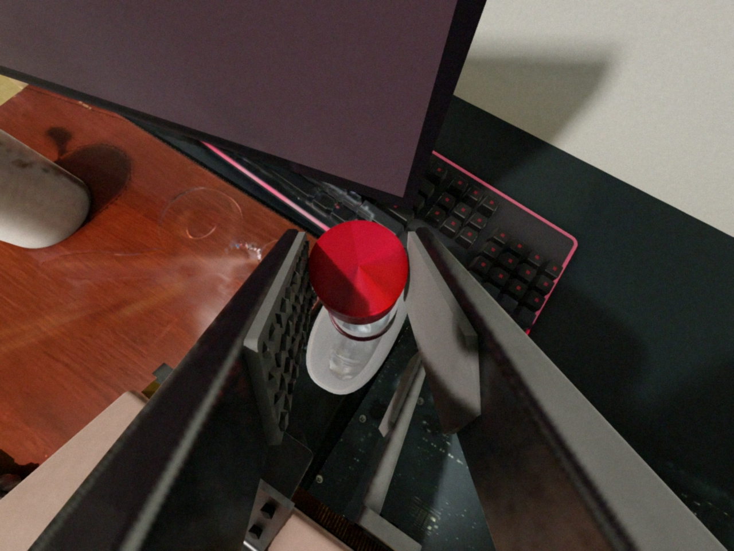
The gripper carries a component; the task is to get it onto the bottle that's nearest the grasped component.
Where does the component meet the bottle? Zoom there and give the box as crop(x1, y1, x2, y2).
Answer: crop(280, 230, 430, 380)
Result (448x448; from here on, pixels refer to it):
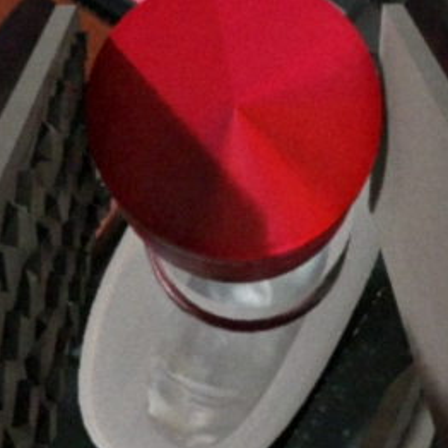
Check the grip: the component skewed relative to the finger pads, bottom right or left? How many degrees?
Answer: right, 1 deg
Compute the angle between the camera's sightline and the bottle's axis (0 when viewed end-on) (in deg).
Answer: 12 deg
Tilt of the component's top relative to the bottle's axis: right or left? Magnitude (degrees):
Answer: 0 deg
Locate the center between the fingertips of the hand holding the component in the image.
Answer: (234, 110)
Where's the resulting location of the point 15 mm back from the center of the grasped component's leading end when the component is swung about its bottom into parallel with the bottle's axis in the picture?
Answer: (235, 114)
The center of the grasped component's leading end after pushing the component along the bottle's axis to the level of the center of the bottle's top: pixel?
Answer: (235, 158)
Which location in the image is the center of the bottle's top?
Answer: (249, 200)
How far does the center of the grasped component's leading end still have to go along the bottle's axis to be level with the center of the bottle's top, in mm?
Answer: Hard to tell when looking along the axis: roughly 0 to 9 mm. A look from the side would help.
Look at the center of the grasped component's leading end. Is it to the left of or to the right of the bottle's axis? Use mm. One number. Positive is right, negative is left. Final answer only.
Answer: -2
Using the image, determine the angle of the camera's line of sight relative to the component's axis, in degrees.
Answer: 15 deg
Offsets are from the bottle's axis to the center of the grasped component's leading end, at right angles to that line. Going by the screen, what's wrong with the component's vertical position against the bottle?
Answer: It's high
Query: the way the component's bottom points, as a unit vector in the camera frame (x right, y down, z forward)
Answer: [-0.03, 0.27, 0.96]
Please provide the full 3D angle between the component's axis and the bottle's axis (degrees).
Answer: 0 deg
